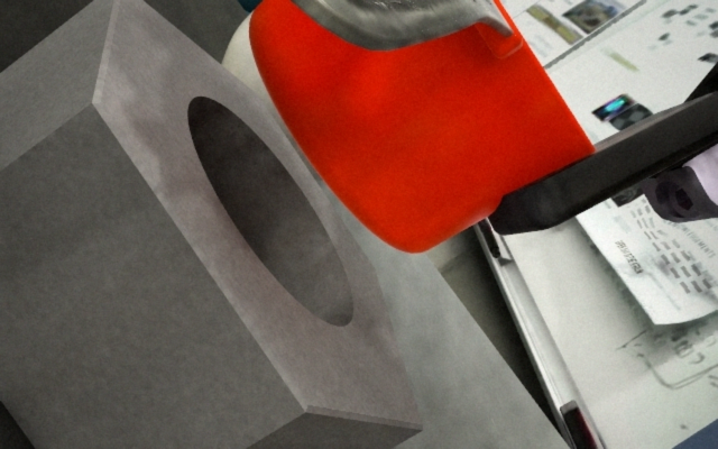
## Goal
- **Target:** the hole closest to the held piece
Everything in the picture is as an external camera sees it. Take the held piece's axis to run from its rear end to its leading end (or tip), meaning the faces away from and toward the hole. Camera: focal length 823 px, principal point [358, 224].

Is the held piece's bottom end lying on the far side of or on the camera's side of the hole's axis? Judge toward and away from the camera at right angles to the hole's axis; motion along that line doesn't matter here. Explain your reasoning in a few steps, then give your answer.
Leading end at [335, 136], hole at [276, 209]
Gap along the axis ≈ 21.0 mm
Pushed straight in, it lands at [240, 201]
Its miss has a component of 25.0 px towards the camera
Scale that way ≈ 1.49 px/mm
Offset = 25.0 / 1.49 = 16.8 mm
Final answer: Camera's side

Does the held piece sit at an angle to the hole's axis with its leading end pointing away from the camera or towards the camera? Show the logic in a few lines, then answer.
If it were straight, the held piece would be seen about 81° from end-on
It's seen about 76° from end-on
Its rear end leans 81 - 76 = 5° towards the camera, so its leading end points away from the camera
Final answer: Away

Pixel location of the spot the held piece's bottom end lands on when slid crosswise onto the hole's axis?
[362, 151]

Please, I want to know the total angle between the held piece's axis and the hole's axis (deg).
4°
